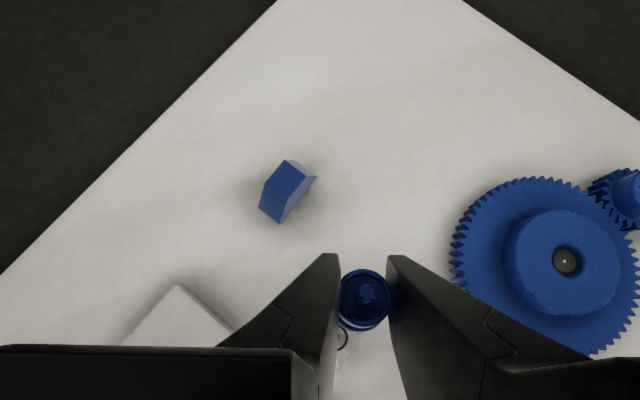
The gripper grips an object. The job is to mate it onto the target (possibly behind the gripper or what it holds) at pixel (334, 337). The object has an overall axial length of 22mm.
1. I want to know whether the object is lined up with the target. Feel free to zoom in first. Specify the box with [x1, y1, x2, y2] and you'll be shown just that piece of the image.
[310, 240, 450, 380]
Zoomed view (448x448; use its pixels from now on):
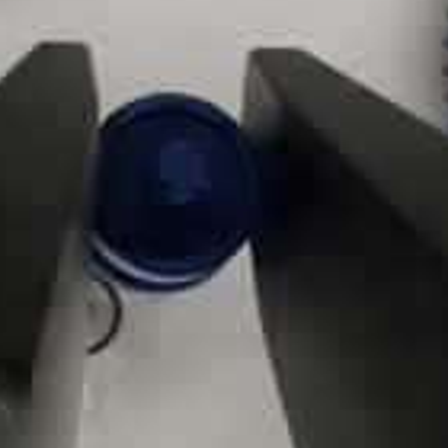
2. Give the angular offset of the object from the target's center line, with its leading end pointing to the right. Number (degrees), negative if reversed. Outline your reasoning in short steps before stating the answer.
Leading end at (153, 206)
20 mm back along its center line: (181, 172)
If it were straight, that would be at (186, 202)
The difference has a component of 3.2 px to the left
At about 14.47 px/mm, that's 3.2 / 14.47 = 0.2 mm
Its back end leans asin(0.2 / 20) = 1° that way, so its leading end points to the right
Answer: +1
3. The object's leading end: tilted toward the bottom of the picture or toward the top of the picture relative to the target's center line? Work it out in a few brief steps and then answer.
Leading end at (153, 206)
20 mm back along its center line: (181, 172)
If it were straight, that would be at (186, 202)
The difference has a component of 30.0 px toward the top of the picture
At about 14.89 px/mm, that's 30.0 / 14.89 = 2.0 mm
Its back end leans asin(2.0 / 20) = 6° that way, so its leading end points toward the bottom of the picture
Answer: down
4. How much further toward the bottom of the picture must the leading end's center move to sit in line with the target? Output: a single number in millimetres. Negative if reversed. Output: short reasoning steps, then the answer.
Leading end at (153, 206), target at (77, 311)
Gap along the axis ≈ 20.3 mm
Pushed straight on, it lands at (129, 209)
Its miss has a component of 101.9 px toward the top of the picture
Scale that way ≈ 10.83 px/mm
Offset = 101.9 / 10.83 = 9.4 mm
Answer: +9.4
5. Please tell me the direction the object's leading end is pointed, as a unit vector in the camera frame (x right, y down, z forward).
[-0.02, 0.34, 0.94]
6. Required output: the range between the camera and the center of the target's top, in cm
13.8 cm
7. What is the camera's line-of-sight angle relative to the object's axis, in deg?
9 degrees
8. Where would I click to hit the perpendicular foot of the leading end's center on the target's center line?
(92, 326)
